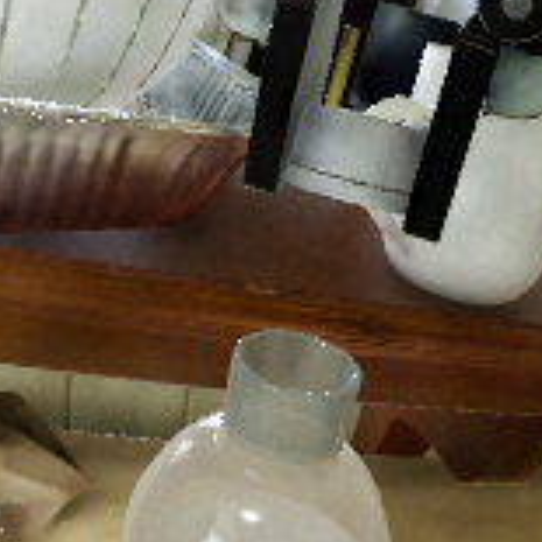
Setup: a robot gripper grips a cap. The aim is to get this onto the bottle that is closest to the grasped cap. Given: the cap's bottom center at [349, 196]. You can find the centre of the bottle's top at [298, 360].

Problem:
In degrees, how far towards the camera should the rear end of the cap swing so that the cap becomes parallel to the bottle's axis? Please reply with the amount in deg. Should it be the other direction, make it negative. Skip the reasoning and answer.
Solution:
10
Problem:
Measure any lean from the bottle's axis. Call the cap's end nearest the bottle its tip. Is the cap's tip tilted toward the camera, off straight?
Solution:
Yes.
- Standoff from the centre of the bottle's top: 33 mm
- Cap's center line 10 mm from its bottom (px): [364, 145]
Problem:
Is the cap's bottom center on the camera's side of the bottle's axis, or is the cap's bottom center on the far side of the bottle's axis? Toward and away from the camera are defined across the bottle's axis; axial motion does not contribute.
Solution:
Far side
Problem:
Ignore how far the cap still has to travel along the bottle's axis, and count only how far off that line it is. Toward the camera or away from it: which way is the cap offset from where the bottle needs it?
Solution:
Away
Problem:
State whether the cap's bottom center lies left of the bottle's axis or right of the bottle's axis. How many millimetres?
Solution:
Right, 1 mm
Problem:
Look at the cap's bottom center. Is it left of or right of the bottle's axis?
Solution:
Right
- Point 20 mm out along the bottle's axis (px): [322, 269]
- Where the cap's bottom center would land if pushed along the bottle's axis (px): [308, 350]
